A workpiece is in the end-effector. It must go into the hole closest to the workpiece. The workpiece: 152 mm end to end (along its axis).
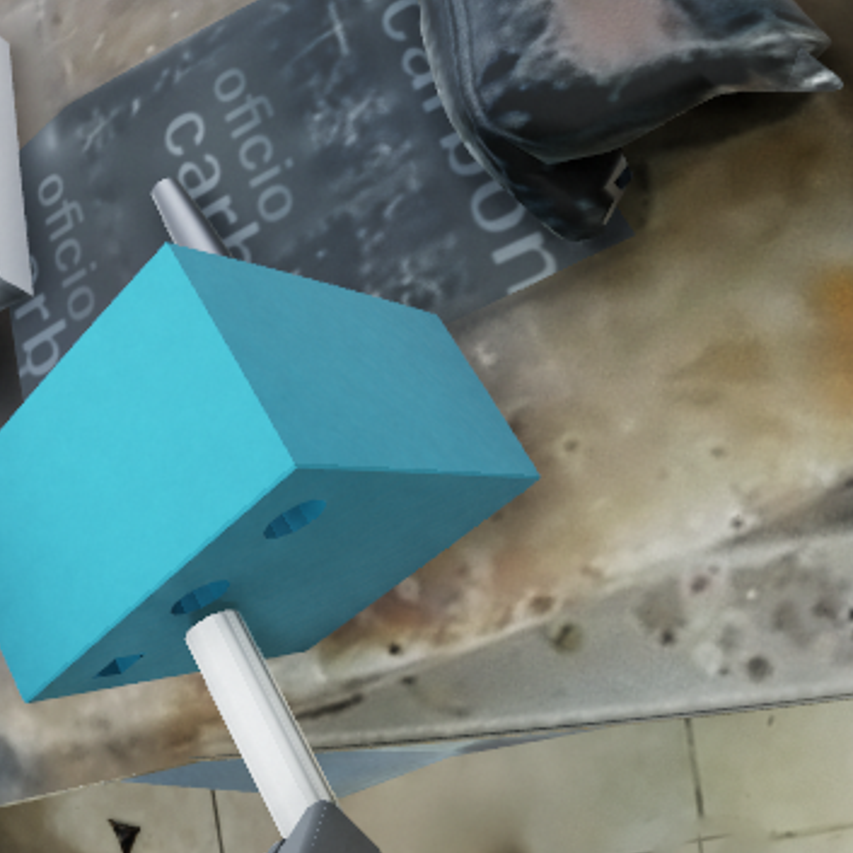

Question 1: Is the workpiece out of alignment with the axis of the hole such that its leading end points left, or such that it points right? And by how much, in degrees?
right, 0.3°
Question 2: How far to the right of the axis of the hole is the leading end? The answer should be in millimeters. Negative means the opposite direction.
0
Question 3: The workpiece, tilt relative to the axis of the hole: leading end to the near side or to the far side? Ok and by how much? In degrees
far side, 6.2°
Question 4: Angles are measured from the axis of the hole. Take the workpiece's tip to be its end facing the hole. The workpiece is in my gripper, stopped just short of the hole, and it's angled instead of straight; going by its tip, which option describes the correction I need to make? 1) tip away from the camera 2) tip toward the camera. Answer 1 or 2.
2
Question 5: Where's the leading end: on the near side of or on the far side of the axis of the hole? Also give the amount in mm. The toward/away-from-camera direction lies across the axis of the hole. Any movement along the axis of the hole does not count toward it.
far side, 2 mm
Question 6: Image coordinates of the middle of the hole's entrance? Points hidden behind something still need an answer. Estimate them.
[200, 597]
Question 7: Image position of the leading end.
[213, 627]
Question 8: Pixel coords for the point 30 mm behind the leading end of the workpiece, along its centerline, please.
[293, 786]
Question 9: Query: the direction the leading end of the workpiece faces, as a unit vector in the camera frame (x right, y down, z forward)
[-0.43, -0.82, 0.38]
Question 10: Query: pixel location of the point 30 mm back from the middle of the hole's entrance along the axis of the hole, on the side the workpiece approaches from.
[283, 759]
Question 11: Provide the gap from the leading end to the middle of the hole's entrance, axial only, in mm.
5 mm
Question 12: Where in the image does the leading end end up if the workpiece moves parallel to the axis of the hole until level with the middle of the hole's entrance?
[200, 601]
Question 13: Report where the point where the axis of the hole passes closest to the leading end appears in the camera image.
[213, 623]
